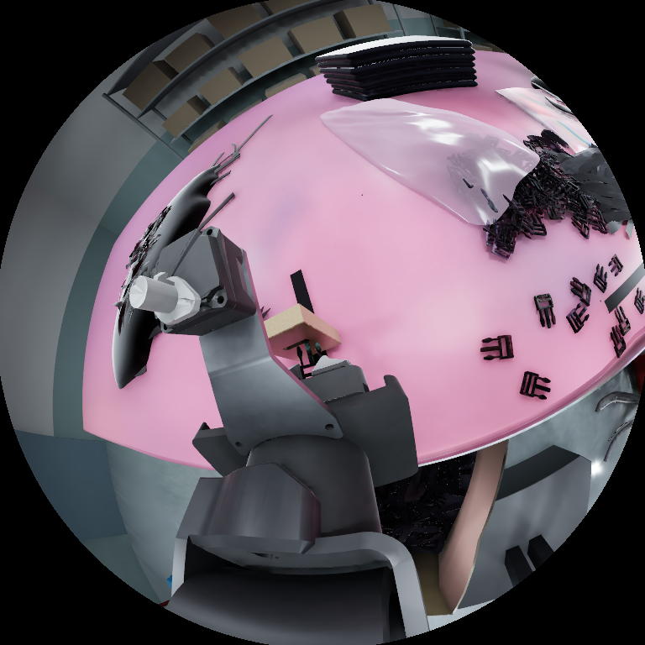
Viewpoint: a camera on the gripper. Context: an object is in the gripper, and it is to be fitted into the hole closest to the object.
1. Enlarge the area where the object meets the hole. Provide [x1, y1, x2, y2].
[260, 300, 360, 400]
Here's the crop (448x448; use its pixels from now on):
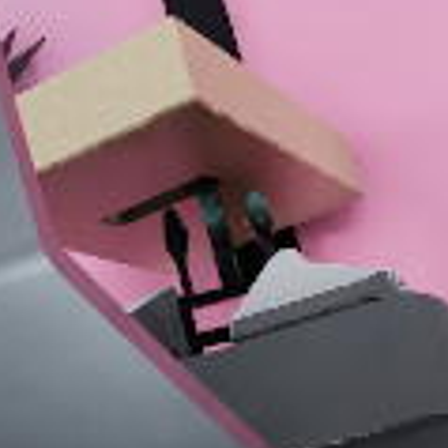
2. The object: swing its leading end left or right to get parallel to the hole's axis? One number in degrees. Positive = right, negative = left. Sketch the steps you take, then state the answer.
Leading end at (207, 188)
20 mm back along its center line: (232, 284)
If it were straight, that would be at (233, 284)
The difference has a component of 1.5 px left
At about 5.3 px/mm, that's 1.5 / 5.3 = 0.3 mm
Its back end leans asin(0.3 / 20) = 1° that way, so its leading end points right
Answer: -1
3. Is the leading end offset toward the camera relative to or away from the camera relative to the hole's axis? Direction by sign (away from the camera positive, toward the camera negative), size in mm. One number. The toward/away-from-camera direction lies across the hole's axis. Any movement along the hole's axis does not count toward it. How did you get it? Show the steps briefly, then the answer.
Leading end at (207, 188), hole at (160, 202)
Gap along the axis ≈ 0.7 mm
Pushed straight in, it lands at (206, 185)
Its miss has a component of 4.7 px toward the camera
Scale that way ≈ 1.72 px/mm
Offset = 4.7 / 1.72 = 2.7 mm
Answer: -2.7
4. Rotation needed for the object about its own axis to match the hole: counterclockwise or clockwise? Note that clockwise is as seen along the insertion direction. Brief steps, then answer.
Across its leading end, its midline runs from (196, 190) to (217, 185)
Matched to the hole, that would run from (197, 192) to (216, 184)
So it's rolled about 24° clockwise
Answer: counterclockwise
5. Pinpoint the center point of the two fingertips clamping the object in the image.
(238, 298)
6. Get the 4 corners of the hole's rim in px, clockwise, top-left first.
(97, 221), (206, 173), (224, 182), (118, 228)
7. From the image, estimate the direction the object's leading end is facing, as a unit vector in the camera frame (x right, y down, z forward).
[-0.26, -0.88, 0.39]
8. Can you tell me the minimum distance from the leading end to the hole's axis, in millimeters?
9.9 mm
